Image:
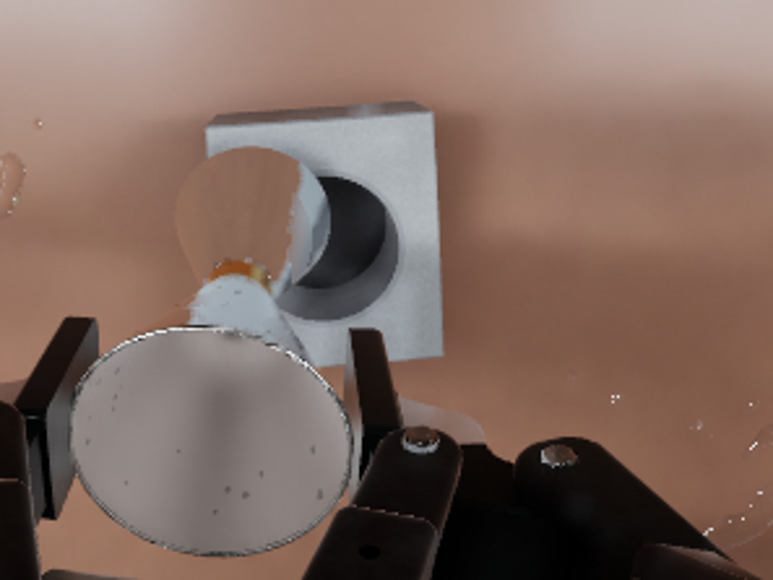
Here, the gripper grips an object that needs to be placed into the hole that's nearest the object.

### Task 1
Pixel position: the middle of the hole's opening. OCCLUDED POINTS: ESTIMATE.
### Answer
x=323, y=250

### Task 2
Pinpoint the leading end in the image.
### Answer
x=252, y=220

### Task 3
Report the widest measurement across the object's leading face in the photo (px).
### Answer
155 px

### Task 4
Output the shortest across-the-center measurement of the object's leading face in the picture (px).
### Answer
144 px

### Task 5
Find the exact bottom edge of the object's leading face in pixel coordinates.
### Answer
x=253, y=291

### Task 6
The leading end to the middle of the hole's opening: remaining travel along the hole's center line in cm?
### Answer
Can't tell exactly from nearly end-on: roughly 0.10 to 2.90 cm. A look from the side would settle it.

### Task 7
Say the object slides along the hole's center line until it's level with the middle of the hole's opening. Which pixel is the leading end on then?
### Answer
x=254, y=213

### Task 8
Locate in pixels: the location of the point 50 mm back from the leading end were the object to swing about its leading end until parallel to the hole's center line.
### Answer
x=243, y=265

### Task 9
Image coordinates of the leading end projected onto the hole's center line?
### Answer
x=325, y=258

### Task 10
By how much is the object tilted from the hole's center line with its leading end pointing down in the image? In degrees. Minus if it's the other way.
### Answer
-7

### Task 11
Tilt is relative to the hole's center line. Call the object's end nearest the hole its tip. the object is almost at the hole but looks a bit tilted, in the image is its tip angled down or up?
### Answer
its tip is angled up.

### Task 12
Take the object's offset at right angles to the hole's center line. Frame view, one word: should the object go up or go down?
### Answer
down

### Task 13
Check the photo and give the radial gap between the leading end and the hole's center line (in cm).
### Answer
2.35 cm
